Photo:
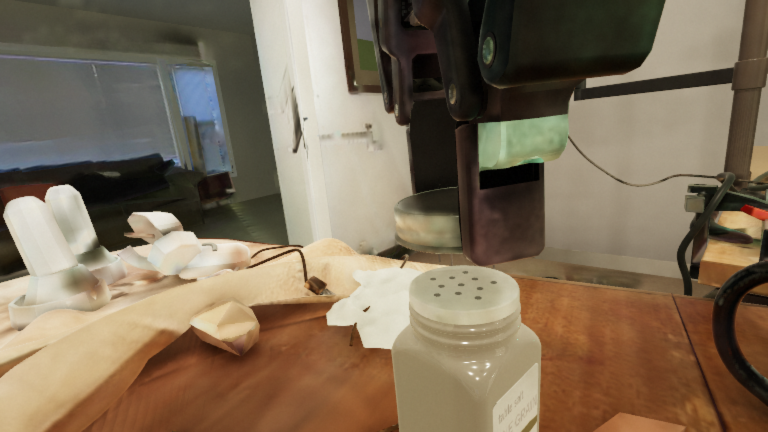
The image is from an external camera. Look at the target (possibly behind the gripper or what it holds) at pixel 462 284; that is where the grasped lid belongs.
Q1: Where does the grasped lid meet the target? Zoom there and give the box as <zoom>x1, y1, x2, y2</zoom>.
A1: <zoom>350, 200, 560, 410</zoom>
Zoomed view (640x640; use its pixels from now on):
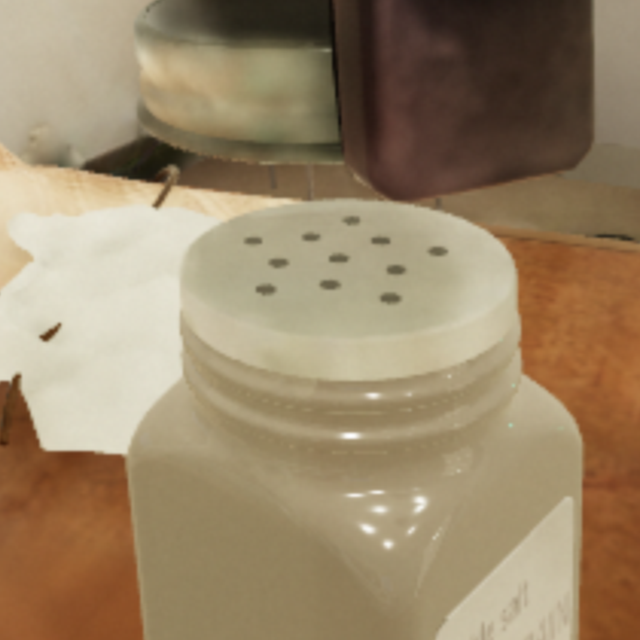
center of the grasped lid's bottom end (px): [334, 93]
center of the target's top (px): [341, 256]
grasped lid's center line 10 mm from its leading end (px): [327, 6]
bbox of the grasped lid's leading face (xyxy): [137, 39, 549, 167]
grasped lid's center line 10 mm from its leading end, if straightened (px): [330, 6]

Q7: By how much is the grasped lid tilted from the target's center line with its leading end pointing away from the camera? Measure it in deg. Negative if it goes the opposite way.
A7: 1

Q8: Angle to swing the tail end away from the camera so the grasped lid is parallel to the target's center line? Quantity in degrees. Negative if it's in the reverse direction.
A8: 1

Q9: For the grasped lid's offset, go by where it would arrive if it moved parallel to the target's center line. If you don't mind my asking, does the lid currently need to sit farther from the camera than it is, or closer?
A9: farther

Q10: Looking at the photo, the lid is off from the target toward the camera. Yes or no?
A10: Yes

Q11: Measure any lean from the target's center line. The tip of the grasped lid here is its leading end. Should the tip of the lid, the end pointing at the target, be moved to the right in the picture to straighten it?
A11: No

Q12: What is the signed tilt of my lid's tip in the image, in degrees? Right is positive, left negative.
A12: 2°
